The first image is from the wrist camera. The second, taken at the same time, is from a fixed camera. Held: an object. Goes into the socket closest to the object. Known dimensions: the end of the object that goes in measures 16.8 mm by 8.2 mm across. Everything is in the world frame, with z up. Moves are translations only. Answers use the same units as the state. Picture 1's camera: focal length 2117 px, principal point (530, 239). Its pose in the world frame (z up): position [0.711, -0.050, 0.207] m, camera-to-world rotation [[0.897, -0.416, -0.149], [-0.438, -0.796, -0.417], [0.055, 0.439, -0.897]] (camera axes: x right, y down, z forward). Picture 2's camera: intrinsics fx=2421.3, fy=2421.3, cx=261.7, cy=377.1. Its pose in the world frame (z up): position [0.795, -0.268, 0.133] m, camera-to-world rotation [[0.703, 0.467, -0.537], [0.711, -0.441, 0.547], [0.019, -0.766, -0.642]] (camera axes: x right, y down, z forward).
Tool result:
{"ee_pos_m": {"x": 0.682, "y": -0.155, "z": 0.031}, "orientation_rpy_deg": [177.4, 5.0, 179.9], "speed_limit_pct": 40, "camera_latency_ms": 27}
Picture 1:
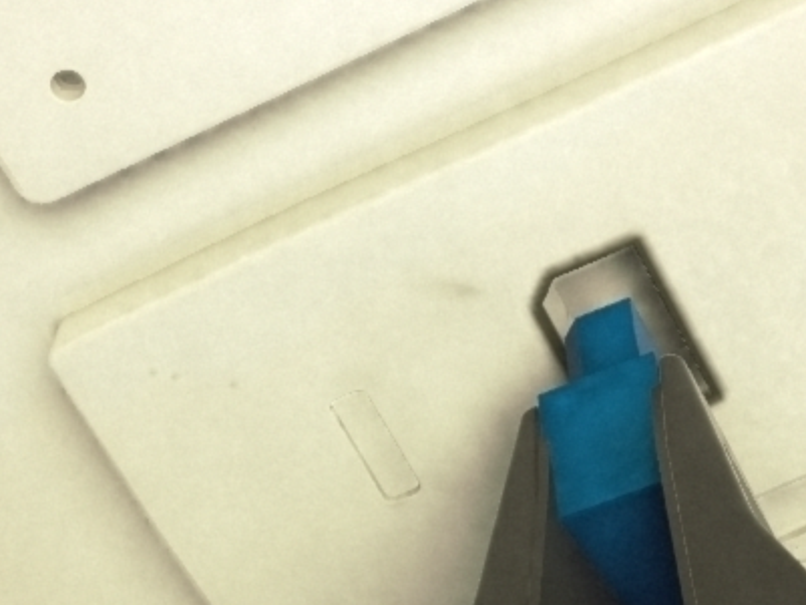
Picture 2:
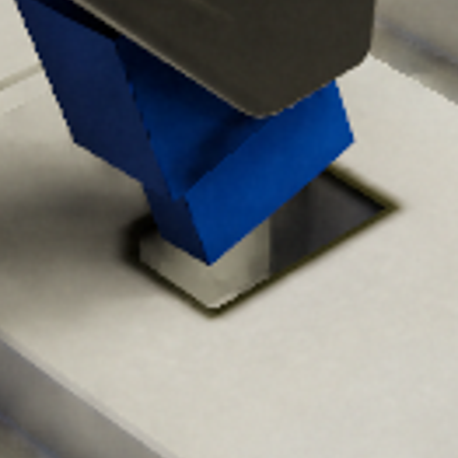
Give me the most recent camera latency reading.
27 ms
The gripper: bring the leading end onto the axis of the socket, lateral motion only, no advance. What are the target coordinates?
{"x": 0.682, "y": -0.155, "z": 0.031}
